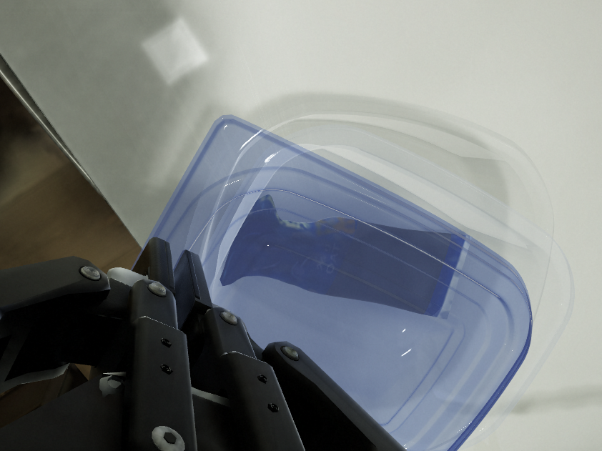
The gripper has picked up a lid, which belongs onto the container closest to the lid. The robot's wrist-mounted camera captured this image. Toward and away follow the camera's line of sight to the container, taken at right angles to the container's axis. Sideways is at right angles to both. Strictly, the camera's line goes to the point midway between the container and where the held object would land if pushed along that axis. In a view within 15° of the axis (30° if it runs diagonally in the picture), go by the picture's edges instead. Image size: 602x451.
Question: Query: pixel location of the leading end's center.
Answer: [329, 338]

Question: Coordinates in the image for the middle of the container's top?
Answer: [390, 305]

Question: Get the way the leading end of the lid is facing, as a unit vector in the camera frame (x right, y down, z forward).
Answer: [-0.13, -0.31, 0.94]

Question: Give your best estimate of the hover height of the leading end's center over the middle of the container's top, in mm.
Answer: 10.8

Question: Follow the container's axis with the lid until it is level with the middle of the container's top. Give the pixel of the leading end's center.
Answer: [322, 325]

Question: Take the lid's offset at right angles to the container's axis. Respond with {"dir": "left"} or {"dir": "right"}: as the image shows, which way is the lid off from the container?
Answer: {"dir": "left"}

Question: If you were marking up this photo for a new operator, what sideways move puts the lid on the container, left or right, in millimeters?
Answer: Right, 27.3 mm

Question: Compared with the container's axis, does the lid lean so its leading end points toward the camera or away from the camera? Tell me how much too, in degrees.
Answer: 6.8° toward

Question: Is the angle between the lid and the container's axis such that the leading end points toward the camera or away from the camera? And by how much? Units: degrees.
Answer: 6.8° toward
